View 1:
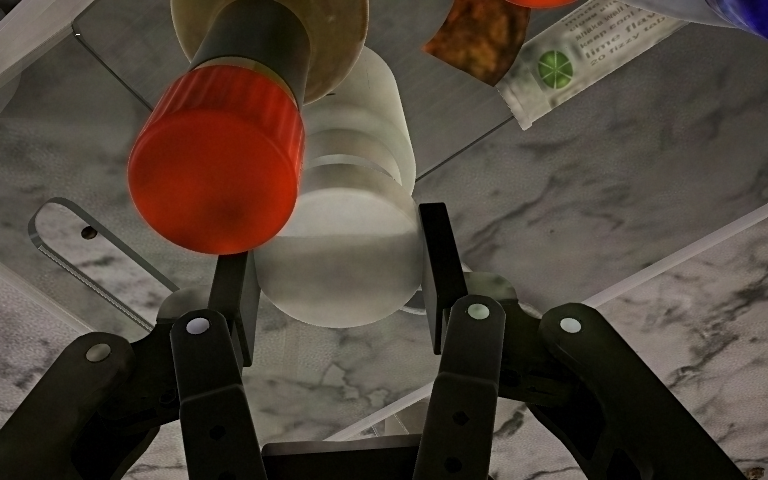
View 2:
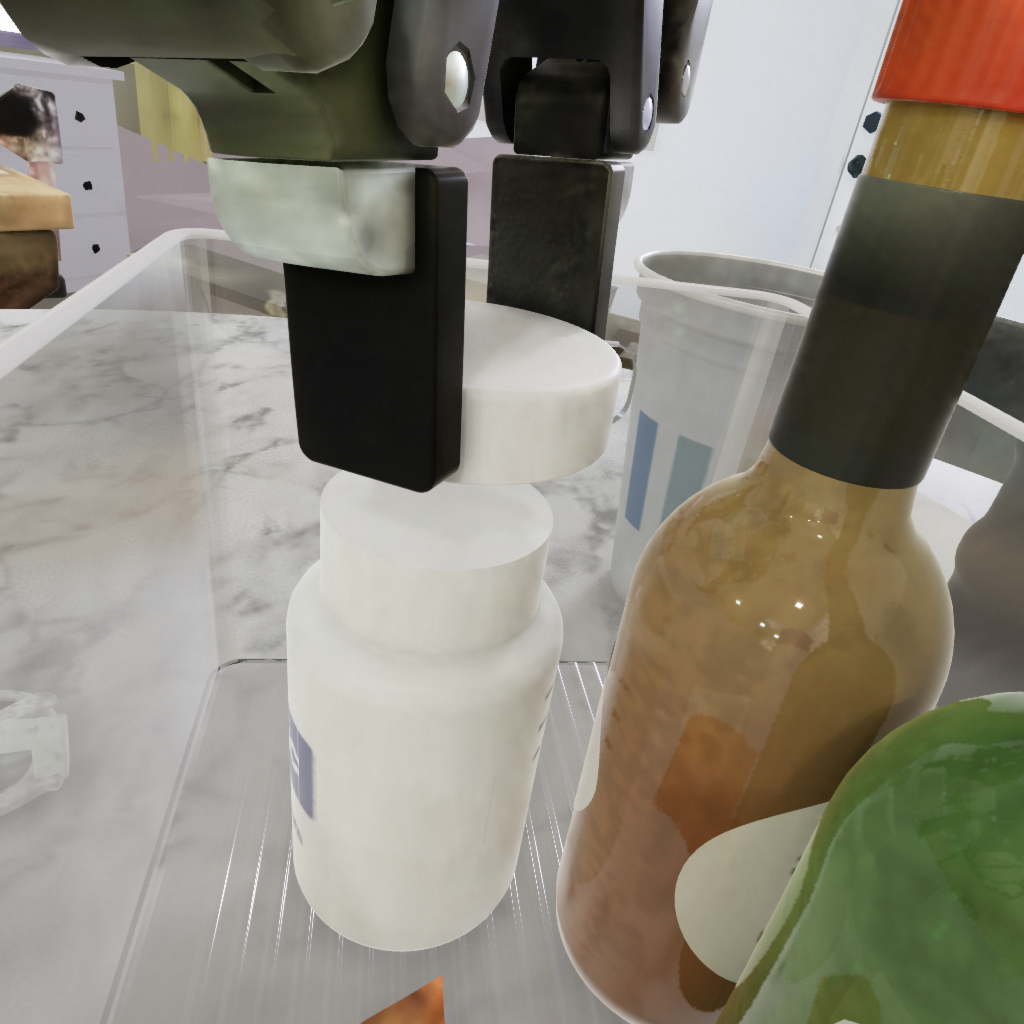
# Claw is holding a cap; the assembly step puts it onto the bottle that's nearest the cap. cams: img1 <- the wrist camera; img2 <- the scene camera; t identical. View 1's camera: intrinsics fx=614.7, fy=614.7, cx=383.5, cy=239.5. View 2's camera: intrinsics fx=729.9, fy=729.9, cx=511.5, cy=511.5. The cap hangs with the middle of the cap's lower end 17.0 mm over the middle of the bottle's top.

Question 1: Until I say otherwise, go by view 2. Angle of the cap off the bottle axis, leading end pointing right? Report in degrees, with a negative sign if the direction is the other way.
0.3
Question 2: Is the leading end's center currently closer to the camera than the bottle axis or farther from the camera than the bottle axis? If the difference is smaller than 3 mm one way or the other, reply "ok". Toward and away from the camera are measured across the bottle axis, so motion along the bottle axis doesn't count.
ok
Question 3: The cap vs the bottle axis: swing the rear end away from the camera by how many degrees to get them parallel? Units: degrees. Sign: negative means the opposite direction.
0.2
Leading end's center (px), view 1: [340, 235]
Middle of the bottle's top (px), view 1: [340, 213]
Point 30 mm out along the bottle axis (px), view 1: [340, 273]
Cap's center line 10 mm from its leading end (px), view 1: [340, 256]
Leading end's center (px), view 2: [465, 419]
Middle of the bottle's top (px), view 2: [439, 503]
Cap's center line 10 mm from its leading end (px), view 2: [471, 359]
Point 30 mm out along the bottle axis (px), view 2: [456, 335]
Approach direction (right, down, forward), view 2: [-0.13, 0.86, 0.49]
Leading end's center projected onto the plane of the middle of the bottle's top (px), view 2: [455, 509]
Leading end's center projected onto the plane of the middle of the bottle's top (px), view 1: [339, 204]
